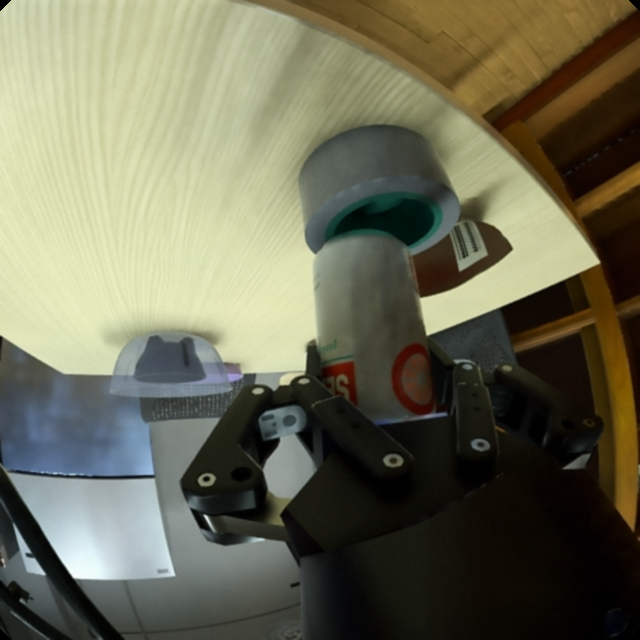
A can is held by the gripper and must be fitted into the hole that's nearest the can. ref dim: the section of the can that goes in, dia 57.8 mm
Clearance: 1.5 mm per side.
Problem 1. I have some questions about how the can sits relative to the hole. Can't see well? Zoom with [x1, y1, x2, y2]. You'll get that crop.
[260, 180, 560, 480]
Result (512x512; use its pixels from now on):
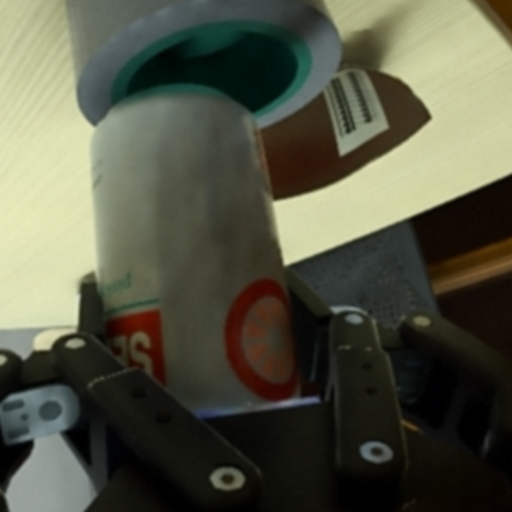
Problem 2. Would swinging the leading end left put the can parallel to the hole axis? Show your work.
Leading end at (171, 120)
50 mm back along its center line: (188, 261)
If it were straight, that would be at (199, 261)
The difference has a component of 9.7 px left
At about 3.2 px/mm, that's 9.7 / 3.2 = 3.0 mm
Its tail end leans asin(3.0 / 50) = 3° that way, so its leading end points right
Final answer: Yes
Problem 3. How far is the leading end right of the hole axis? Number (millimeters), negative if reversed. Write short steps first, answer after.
Leading end at (171, 120), hole at (213, 85)
Gap along the axis ≈ 7.8 mm
Pushed straight in, it lands at (166, 101)
Its miss has a component of 48.7 px left
Scale that way ≈ 2.88 px/mm
Offset = 48.7 / 2.88 = 16.9 mm
Final answer: -16.9
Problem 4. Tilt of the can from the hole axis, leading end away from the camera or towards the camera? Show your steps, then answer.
If it were straight, the can would be seen about 62° from end-on
It's seen about 61° from end-on
Its tail end leans 62 - 61 = 1° towards the camera, so its leading end points away from the camera
Final answer: Away
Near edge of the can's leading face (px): (159, 83)
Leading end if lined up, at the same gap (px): (218, 105)
